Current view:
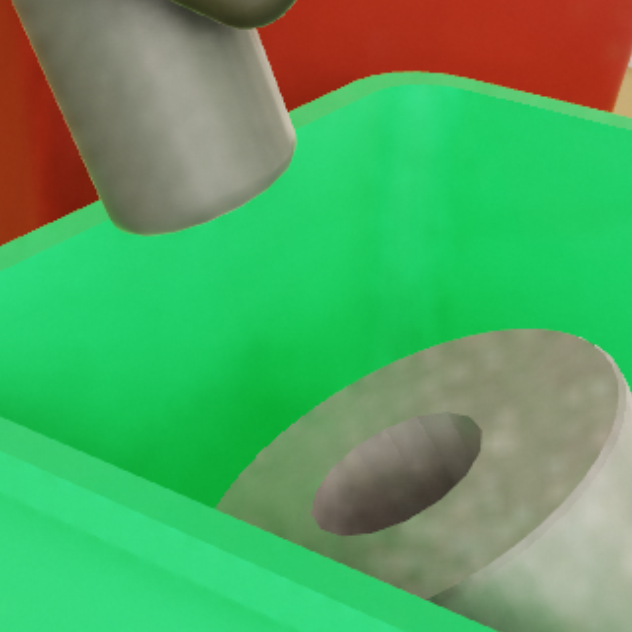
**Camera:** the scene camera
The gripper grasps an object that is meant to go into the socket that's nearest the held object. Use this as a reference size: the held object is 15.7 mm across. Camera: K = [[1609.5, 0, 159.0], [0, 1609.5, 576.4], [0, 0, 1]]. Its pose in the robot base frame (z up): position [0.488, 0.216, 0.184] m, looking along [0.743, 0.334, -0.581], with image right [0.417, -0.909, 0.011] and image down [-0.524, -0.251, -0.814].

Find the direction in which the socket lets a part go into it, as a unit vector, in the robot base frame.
[0.17, -0.49, -0.85]
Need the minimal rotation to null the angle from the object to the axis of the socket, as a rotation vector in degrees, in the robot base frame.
[-7, -4, 1]
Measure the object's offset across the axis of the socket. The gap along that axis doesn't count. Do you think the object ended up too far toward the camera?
Yes
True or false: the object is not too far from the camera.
True
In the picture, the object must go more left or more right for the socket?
More right
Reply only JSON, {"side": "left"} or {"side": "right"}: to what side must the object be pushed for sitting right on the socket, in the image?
{"side": "right"}
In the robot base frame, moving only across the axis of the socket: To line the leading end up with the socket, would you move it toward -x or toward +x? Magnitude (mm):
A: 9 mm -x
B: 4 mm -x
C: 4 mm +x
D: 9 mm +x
C
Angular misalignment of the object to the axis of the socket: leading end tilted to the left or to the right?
Left
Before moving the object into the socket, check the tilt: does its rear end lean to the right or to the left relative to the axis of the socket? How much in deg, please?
8 degrees right
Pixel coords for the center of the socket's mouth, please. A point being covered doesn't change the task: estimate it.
(395, 472)
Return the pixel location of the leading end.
(208, 194)
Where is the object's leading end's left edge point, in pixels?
(116, 236)
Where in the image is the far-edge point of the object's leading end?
(194, 169)
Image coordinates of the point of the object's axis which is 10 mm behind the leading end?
(159, 75)
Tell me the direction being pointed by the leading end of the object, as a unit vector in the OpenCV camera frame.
[0.39, 0.79, 0.48]
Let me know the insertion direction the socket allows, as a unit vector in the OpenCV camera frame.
[0.51, 0.73, 0.46]
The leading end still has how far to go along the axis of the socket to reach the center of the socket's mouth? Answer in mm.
32 mm
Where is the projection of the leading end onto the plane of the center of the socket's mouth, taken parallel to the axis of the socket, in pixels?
(389, 499)
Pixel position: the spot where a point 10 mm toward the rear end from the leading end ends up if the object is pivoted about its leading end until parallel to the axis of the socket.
(142, 84)
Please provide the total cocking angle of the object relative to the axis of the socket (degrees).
8
